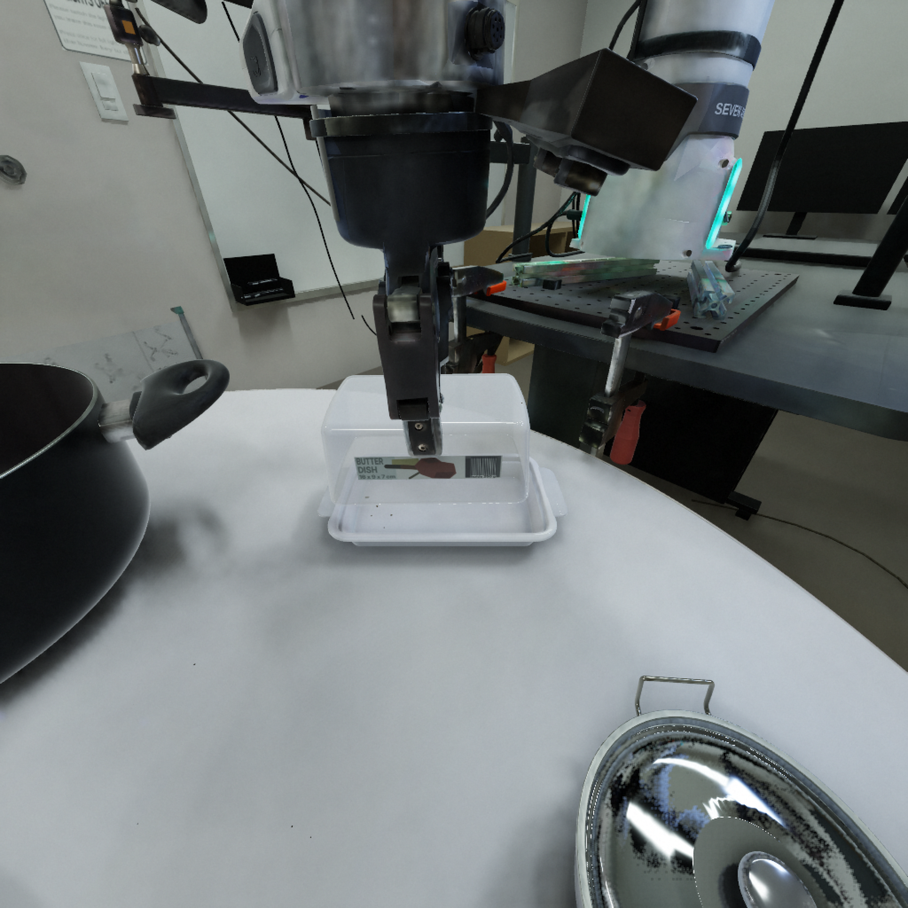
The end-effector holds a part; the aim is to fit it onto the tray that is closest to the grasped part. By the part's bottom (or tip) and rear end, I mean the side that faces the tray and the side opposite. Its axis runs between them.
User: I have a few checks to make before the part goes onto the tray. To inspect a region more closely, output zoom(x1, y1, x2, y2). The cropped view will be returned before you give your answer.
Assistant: zoom(100, 290, 620, 810)
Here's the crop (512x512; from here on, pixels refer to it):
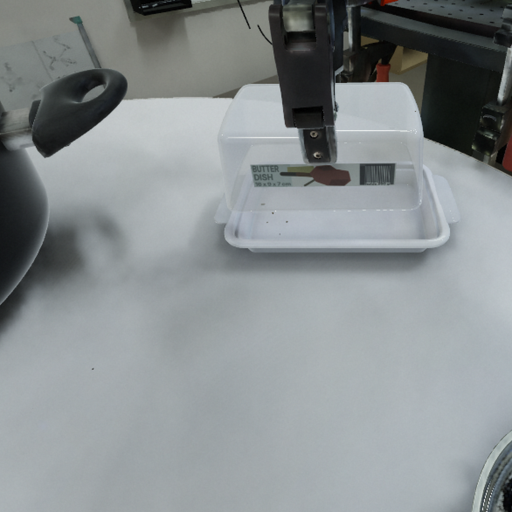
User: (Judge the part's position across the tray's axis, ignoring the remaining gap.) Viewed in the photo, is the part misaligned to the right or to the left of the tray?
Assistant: Left
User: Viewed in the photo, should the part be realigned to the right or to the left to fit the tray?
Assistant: Right
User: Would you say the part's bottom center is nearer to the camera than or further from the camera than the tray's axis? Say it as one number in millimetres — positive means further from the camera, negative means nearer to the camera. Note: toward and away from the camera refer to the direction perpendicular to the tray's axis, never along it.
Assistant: 20.5
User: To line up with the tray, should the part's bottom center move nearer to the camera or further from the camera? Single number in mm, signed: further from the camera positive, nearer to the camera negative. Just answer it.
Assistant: -20.5
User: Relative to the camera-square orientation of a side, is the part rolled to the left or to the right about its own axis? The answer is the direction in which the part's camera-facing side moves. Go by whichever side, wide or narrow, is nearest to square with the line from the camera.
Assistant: left
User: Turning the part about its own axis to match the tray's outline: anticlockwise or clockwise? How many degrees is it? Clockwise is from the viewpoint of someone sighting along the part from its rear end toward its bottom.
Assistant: 0 degrees
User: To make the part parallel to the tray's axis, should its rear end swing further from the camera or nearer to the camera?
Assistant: further
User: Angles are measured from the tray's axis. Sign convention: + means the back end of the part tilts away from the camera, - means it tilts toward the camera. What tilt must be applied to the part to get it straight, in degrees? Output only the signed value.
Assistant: +4
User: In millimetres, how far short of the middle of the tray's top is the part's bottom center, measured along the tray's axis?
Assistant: 7.5 mm
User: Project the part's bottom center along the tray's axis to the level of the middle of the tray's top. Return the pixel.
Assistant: (326, 180)
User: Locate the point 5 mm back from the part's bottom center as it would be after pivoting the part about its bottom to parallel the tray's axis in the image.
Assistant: (326, 168)
